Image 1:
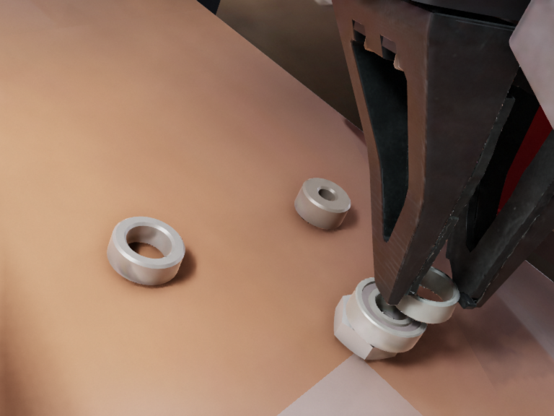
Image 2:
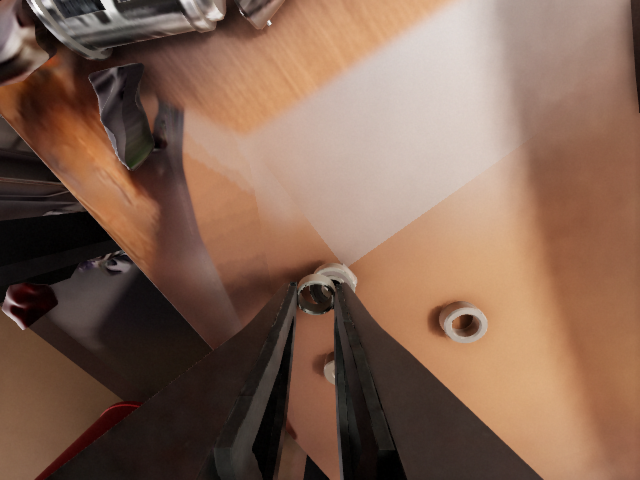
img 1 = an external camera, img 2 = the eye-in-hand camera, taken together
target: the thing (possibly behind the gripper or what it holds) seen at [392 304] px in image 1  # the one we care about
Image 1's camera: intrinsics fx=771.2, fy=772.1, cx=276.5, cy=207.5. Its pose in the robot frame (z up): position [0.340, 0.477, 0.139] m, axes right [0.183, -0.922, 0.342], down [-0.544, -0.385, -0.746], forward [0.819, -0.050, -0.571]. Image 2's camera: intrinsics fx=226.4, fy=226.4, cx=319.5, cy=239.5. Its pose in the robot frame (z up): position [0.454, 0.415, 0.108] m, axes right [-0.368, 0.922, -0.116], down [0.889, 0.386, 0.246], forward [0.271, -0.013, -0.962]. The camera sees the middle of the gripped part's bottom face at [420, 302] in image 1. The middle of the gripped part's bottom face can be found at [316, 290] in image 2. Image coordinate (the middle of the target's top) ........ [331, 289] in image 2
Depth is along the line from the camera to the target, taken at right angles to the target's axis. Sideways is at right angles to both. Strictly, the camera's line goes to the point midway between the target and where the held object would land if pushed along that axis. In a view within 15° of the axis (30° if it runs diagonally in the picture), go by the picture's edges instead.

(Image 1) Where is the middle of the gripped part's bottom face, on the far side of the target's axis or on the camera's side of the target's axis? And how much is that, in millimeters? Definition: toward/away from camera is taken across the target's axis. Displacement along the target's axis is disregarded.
4.0 mm to the far side

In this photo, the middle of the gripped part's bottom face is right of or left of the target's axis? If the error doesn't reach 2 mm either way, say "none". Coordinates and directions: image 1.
right

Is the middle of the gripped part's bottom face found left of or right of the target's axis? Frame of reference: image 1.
right

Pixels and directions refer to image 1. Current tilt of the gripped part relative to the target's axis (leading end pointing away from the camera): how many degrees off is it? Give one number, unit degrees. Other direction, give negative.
-1
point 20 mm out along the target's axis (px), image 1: [426, 251]
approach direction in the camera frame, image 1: [-0.34, 0.75, 0.57]
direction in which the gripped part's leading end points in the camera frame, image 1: [-0.23, 0.82, 0.52]
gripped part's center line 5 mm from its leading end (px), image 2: [315, 296]
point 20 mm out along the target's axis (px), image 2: [328, 313]
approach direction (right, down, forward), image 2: [0.12, -0.25, 0.96]
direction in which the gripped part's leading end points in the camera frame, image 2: [0.02, -0.35, 0.94]
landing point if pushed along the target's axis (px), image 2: [316, 287]
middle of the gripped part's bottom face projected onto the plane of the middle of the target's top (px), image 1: [415, 309]
